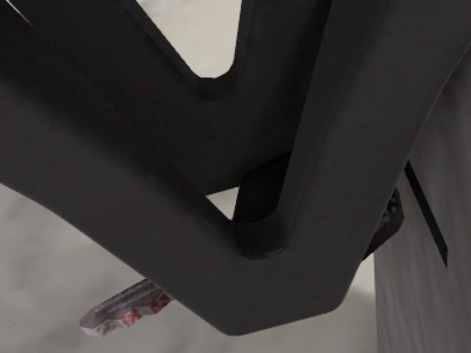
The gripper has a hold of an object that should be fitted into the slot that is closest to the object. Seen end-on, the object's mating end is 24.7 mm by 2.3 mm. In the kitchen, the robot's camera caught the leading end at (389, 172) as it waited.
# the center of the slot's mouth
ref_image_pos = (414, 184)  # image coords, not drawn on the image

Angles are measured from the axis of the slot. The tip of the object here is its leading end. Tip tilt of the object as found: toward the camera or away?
As found, the tip is tilted 14° toward the camera.
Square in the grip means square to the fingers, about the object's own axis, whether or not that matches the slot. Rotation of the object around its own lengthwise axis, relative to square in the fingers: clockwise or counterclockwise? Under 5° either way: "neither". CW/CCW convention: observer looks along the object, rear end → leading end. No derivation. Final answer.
neither
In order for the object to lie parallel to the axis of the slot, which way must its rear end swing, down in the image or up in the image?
up
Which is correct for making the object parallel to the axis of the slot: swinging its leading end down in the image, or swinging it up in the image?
down
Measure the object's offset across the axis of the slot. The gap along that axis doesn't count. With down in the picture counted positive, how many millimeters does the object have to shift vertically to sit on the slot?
2 mm
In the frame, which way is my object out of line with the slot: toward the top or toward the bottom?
top
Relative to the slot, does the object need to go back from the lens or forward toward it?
Forward toward the lens, 2 mm.
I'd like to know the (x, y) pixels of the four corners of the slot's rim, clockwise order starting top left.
(386, 110), (447, 247), (447, 270), (387, 132)
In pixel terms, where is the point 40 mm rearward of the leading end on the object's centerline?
(117, 309)
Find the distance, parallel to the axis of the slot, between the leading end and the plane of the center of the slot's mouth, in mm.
2 mm
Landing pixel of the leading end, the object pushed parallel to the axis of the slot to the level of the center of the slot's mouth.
(408, 168)
